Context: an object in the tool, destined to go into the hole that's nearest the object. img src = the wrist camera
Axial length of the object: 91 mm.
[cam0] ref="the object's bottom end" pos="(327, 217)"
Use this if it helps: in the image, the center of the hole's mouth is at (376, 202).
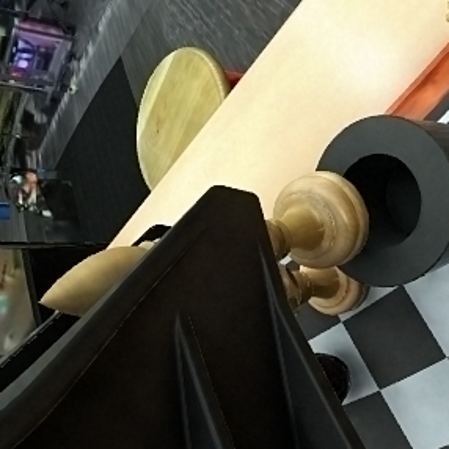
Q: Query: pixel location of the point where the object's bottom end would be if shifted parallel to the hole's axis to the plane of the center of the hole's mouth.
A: (351, 214)

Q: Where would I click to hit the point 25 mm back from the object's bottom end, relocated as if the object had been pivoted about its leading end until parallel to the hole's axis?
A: (269, 224)

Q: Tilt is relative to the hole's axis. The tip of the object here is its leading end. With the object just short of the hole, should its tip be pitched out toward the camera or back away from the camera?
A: Out toward the camera

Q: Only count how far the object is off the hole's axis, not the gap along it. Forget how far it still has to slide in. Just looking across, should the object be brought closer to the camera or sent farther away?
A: closer

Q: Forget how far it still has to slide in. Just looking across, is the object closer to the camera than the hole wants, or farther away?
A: farther away
